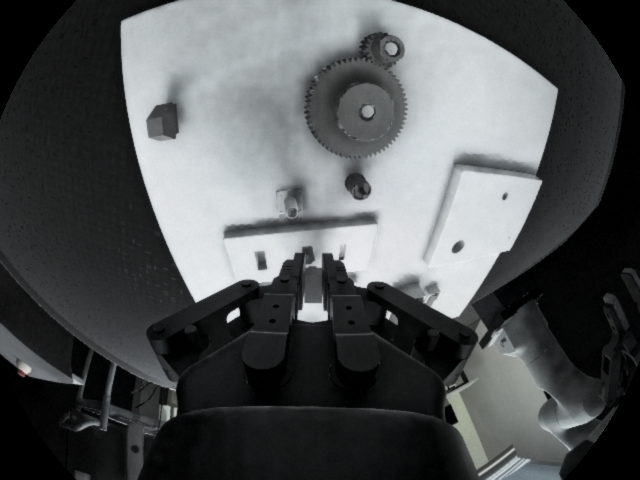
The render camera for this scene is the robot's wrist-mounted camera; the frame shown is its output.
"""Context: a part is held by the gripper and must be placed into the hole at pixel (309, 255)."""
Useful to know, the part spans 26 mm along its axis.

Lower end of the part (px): (313, 276)
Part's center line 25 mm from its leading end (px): (313, 288)
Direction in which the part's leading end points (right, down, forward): [-0.01, -0.19, 0.98]
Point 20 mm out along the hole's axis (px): (313, 273)
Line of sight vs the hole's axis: 43°
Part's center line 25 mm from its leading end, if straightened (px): (319, 301)
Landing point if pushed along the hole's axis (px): (311, 266)
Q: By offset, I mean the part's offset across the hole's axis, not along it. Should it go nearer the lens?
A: Yes
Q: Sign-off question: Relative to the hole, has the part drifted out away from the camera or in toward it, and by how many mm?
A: Out away from the camera, 12.5 mm
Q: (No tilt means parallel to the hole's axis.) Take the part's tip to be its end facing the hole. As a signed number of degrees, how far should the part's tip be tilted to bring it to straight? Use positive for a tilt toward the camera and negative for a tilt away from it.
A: +28°
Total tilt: 29°
